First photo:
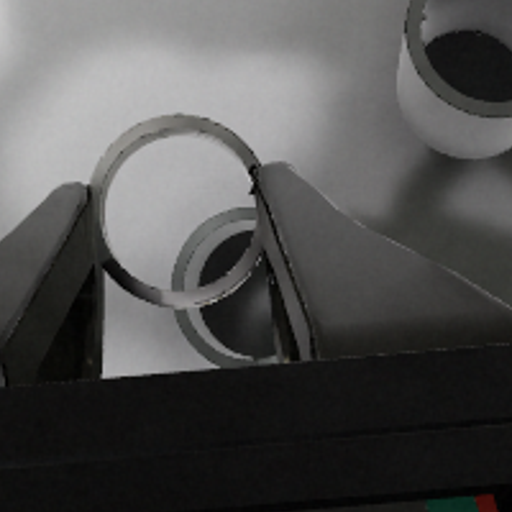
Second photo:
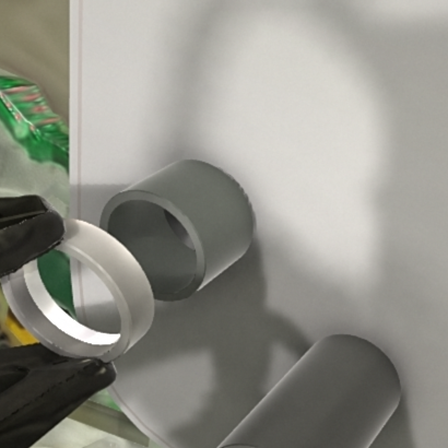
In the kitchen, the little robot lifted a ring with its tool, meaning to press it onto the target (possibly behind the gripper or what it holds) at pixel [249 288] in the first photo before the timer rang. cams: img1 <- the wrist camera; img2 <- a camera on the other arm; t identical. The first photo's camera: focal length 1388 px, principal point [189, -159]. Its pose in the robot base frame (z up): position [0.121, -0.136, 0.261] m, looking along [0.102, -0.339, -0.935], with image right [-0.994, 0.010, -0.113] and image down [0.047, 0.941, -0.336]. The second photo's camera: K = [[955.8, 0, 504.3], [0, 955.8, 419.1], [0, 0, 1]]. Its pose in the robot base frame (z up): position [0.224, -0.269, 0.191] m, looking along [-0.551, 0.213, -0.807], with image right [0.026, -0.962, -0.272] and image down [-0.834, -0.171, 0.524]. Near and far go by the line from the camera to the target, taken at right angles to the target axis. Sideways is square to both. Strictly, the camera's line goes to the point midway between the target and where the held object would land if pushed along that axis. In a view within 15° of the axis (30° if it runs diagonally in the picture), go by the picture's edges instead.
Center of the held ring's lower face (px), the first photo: [180, 213]
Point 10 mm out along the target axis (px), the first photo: [244, 286]
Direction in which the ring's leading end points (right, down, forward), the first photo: [0.04, 0.34, 0.94]
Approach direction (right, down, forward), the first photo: [0.11, 0.34, 0.94]
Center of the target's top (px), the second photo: [151, 247]
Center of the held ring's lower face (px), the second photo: [91, 282]
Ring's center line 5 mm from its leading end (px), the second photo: [74, 295]
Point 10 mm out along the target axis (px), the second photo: [124, 266]
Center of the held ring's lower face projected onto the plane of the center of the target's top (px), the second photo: [184, 221]
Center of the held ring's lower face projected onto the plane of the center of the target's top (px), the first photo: [203, 229]

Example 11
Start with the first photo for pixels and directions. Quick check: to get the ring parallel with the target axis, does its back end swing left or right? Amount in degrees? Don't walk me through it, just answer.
Left, 4 degrees

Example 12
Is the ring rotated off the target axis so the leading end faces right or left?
Left

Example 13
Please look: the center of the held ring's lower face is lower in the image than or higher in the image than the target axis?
Higher

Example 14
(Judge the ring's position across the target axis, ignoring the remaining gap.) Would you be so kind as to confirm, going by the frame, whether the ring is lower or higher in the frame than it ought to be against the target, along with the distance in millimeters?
Higher, 9.4 mm

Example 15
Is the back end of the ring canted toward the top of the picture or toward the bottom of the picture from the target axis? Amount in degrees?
0 degrees

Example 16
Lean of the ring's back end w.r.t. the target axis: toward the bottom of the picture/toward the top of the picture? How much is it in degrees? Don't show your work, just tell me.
0 degrees

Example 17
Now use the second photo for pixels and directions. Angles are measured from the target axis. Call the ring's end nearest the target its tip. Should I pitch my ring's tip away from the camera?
Yes.

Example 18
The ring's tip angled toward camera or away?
toward

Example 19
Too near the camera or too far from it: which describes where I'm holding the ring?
Too near the camera.

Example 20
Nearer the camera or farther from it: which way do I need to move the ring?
Farther from it.
